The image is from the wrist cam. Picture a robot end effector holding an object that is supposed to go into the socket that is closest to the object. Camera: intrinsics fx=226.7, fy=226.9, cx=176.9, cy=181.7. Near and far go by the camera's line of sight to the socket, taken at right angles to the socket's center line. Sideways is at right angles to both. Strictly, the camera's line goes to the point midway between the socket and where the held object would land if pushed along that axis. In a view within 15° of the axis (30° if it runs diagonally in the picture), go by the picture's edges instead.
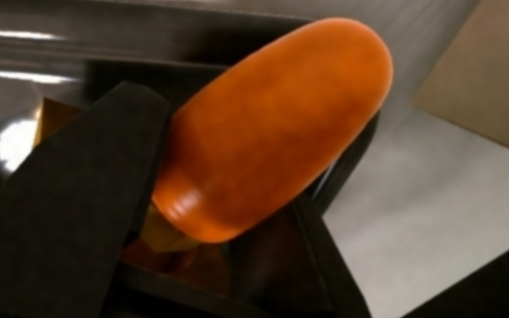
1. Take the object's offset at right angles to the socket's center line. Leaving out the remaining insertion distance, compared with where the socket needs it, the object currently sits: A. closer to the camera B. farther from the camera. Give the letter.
A
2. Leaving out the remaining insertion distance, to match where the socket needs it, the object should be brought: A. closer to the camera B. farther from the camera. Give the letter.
B
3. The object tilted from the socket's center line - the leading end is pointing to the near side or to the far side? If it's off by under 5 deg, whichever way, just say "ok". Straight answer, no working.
far side
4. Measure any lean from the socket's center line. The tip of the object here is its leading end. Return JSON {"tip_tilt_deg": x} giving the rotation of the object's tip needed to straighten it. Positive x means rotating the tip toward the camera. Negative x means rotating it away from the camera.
{"tip_tilt_deg": 13}
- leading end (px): (164, 210)
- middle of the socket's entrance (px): (153, 221)
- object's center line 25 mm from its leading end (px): (207, 175)
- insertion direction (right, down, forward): [-0.52, 0.67, 0.53]
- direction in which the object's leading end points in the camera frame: [-0.52, 0.47, 0.71]
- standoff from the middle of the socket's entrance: 11 mm
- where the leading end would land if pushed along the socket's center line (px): (151, 226)
